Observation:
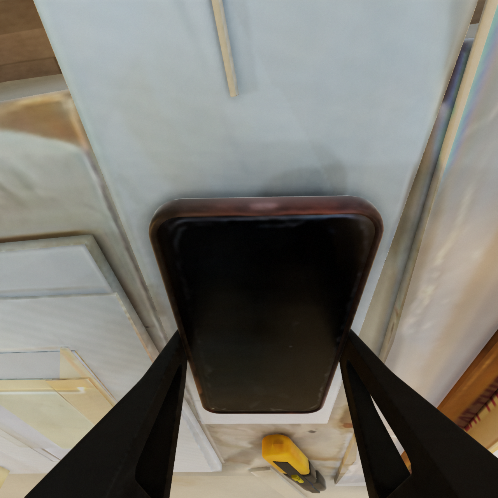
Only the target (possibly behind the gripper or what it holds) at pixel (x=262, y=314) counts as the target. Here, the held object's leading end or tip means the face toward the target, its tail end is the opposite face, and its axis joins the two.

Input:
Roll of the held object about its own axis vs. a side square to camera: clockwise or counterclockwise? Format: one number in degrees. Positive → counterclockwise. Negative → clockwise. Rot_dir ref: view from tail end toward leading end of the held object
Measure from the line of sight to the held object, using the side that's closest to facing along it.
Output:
-2
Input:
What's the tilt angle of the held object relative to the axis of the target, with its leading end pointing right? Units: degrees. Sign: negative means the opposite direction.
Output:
-1
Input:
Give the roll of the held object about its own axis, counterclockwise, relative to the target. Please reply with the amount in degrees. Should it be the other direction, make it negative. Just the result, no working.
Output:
-2
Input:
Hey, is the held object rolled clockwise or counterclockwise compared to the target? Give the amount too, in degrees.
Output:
Clockwise, 2°
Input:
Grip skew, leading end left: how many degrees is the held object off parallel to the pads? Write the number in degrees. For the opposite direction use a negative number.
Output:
-1
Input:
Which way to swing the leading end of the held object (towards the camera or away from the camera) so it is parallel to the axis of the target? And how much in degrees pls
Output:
Away, 1°
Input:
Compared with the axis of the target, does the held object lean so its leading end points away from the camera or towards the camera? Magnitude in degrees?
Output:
Towards, 1°
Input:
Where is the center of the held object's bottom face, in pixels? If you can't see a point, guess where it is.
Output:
(262, 332)
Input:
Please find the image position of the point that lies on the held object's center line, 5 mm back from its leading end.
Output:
(263, 341)
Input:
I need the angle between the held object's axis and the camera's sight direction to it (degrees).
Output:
56°
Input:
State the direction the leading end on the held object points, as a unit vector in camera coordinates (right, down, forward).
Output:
[0.01, -0.64, 0.77]
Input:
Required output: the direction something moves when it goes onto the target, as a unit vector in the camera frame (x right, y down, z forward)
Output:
[0.02, -0.63, 0.78]
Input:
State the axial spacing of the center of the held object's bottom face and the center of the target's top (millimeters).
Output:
10.1 mm
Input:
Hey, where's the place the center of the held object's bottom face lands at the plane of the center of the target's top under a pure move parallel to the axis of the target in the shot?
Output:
(262, 315)
